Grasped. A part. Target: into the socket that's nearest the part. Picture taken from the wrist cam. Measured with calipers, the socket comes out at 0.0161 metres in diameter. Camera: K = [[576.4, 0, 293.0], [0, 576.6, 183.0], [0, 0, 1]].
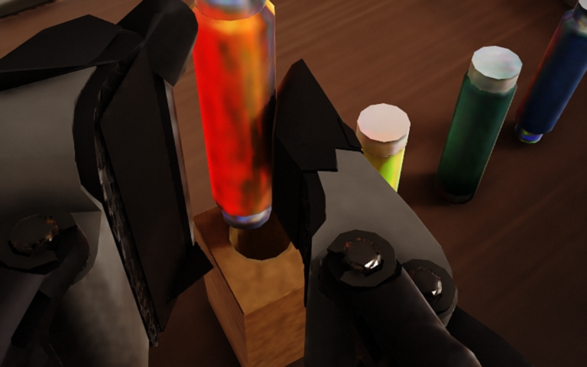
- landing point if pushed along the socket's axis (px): [247, 223]
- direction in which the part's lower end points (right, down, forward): [-0.01, 0.67, 0.74]
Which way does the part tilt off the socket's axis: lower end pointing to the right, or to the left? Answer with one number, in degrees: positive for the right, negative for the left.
0
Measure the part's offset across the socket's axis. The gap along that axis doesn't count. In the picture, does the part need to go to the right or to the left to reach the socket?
It needs to go to the right.
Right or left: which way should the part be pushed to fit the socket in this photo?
It should be pushed to the right.
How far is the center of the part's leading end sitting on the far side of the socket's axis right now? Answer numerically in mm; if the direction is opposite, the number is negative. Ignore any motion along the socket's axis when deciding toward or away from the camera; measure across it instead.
+3
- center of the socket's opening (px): [261, 232]
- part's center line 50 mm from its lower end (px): [233, 34]
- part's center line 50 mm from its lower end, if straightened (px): [235, 50]
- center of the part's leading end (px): [246, 210]
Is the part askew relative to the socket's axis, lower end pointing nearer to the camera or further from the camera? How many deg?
nearer, 5°
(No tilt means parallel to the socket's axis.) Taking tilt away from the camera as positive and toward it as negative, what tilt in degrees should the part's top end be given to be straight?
-5°
